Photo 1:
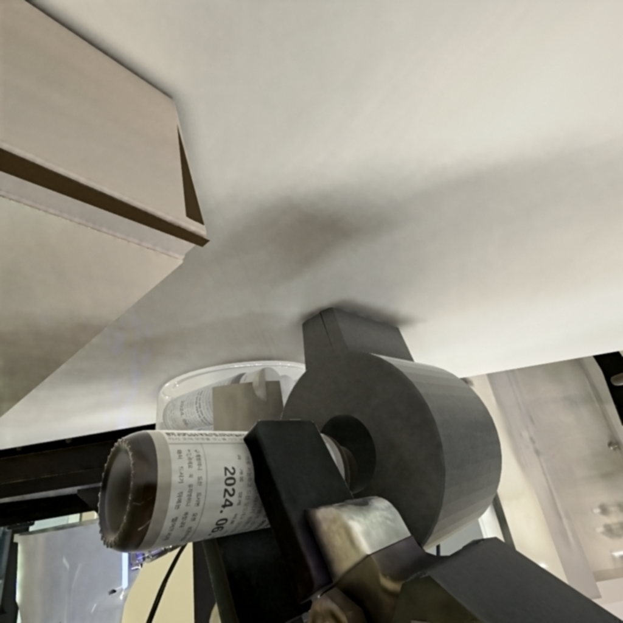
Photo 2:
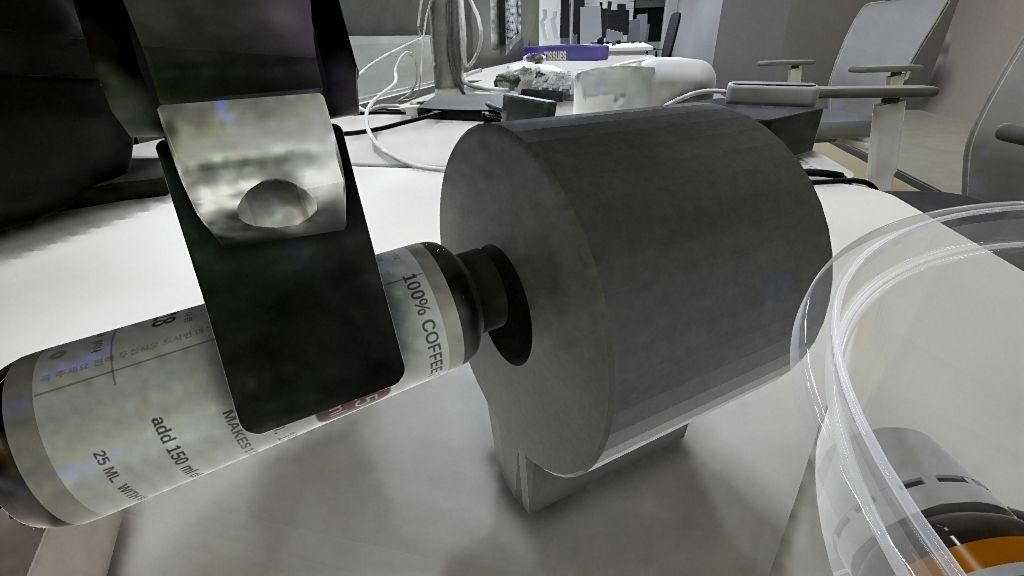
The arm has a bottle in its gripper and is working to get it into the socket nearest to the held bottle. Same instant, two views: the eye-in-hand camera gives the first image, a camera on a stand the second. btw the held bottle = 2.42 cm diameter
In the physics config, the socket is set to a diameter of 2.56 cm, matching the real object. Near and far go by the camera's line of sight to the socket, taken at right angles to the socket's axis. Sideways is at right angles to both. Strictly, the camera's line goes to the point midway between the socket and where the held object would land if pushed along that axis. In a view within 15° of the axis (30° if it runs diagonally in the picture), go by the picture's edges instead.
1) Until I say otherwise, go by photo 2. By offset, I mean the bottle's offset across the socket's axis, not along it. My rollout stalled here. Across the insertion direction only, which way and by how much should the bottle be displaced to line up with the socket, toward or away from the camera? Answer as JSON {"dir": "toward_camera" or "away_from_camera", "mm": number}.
{"dir": "away_from_camera", "mm": 3.6}

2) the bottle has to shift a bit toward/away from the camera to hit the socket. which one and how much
away, 3.6 mm

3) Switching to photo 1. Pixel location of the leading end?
[339, 471]

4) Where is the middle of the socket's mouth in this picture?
[344, 452]

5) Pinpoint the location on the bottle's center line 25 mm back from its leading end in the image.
[281, 476]

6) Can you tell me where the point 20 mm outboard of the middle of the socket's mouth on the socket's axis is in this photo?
[304, 458]

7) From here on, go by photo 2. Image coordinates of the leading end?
[487, 287]

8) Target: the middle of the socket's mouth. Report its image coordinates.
[500, 305]

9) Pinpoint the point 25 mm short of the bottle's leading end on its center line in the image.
[360, 332]

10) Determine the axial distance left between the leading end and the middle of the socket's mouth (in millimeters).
3.3 mm

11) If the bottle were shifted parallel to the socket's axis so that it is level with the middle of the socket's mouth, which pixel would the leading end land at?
[502, 283]

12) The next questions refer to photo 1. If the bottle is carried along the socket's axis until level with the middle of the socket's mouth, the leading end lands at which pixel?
[345, 470]

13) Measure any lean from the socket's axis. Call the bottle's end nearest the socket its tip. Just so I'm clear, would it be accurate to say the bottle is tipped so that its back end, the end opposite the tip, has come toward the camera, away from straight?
No

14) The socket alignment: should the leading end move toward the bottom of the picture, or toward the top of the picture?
up
